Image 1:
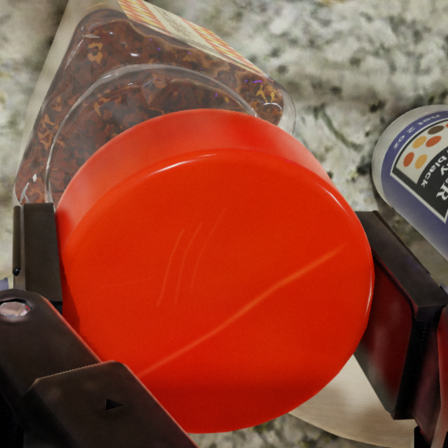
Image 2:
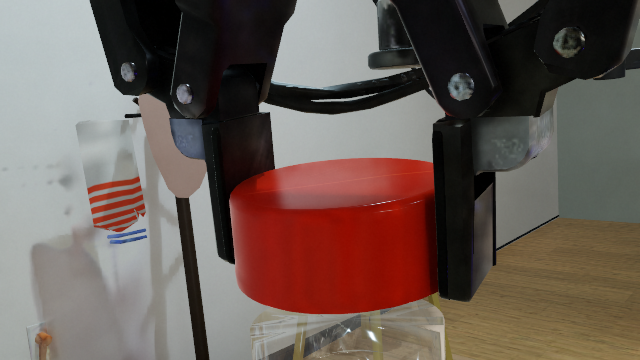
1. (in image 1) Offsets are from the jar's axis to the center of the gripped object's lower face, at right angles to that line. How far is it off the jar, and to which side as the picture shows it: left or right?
2.3 mm to the right

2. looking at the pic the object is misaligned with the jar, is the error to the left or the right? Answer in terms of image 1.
to the right

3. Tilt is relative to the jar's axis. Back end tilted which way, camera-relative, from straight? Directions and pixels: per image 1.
Away from the camera.

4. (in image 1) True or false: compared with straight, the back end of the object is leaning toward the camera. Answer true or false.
false

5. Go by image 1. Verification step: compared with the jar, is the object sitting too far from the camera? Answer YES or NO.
YES

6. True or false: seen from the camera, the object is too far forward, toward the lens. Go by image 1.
False
